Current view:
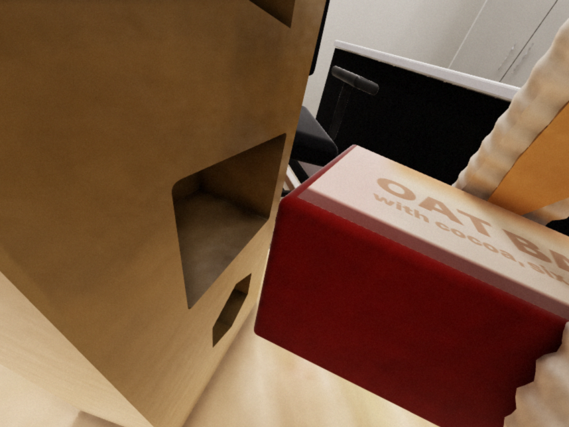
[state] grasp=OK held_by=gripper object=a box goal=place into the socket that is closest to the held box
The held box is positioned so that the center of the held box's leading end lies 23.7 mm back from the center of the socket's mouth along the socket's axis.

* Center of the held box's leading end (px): (309, 223)
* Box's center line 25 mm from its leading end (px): (380, 256)
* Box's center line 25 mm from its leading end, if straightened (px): (379, 253)
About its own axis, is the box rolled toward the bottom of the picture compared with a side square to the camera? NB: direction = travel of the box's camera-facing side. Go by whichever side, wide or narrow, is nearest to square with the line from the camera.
Yes
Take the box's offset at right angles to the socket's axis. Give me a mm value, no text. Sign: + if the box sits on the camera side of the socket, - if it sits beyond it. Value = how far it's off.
8
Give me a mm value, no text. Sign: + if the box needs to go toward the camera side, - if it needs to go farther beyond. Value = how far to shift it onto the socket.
-8
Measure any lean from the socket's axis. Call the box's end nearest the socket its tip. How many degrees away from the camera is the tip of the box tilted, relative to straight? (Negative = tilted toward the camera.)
6°
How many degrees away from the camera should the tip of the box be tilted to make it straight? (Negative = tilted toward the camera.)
-6°
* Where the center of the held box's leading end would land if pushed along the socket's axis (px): (240, 194)
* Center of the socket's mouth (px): (244, 210)
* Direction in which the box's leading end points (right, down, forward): [-0.90, -0.42, 0.06]
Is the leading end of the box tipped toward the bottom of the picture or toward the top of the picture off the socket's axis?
Up
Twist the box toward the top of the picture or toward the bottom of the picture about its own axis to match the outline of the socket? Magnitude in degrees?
1 degree down
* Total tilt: 6 degrees
